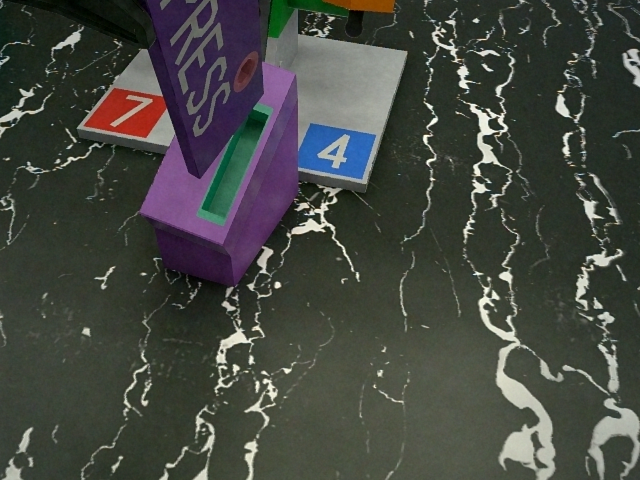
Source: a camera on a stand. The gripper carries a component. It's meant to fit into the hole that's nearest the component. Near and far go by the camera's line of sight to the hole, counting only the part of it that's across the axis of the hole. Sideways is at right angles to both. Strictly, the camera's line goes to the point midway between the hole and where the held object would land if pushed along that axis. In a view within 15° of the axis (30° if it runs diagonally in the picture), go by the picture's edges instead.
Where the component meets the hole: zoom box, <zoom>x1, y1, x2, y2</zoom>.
<zoom>60, 0, 380, 320</zoom>
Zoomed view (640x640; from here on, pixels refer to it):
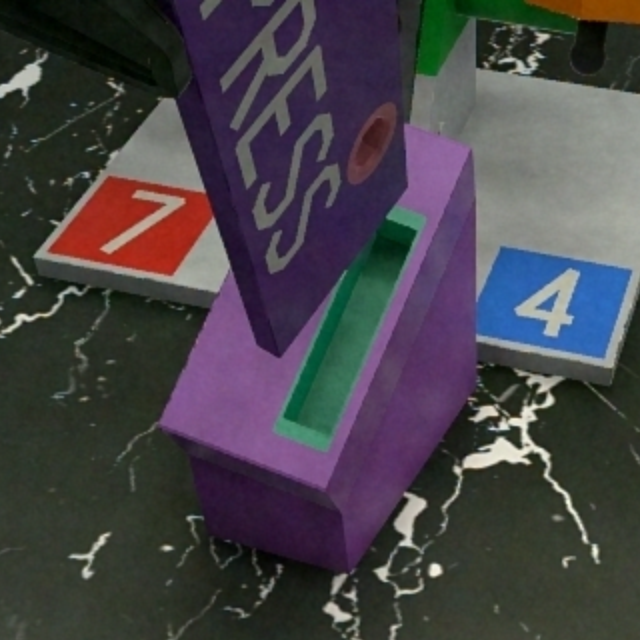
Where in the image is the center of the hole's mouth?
[351, 322]
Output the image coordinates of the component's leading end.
[334, 264]
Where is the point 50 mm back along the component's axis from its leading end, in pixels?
[309, 123]
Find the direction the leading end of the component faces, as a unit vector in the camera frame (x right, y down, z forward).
[-0.05, 0.33, 0.94]
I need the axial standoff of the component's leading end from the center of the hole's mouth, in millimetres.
33.6 mm
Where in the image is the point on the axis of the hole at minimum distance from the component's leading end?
[331, 272]
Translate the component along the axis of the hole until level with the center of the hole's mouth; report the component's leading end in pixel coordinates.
[353, 315]
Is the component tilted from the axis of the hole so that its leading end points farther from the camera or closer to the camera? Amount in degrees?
closer, 6.5 degrees
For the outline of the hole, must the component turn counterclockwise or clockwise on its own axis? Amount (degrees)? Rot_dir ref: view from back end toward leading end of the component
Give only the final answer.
counterclockwise, 10.2 degrees
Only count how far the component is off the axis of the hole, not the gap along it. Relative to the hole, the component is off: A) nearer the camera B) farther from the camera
B
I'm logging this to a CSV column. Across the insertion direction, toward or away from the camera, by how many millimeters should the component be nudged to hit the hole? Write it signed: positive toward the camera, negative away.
1.4
